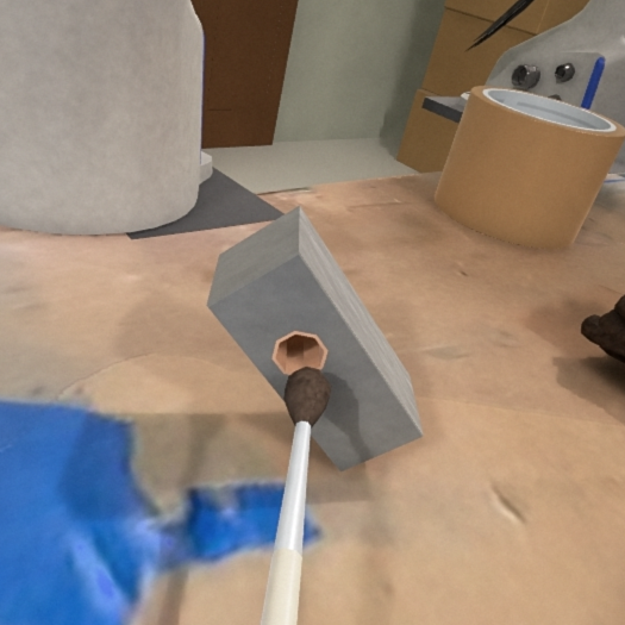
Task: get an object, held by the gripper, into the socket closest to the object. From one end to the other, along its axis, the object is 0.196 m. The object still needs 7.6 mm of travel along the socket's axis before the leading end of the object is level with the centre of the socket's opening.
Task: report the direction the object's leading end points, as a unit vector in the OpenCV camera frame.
[0.12, -0.63, 0.76]
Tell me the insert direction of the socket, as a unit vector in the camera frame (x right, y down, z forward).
[0.03, -0.59, 0.81]
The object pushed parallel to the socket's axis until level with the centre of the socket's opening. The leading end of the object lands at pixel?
(309, 360)
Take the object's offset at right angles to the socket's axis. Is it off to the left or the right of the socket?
right
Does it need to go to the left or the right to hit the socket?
left
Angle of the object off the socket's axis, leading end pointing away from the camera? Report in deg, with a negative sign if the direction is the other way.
-3
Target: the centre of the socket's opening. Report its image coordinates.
(299, 354)
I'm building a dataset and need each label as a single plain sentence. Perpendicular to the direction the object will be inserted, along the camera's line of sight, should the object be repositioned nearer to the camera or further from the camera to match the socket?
It should be repositioned nearer to the camera.
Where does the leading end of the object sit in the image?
(309, 376)
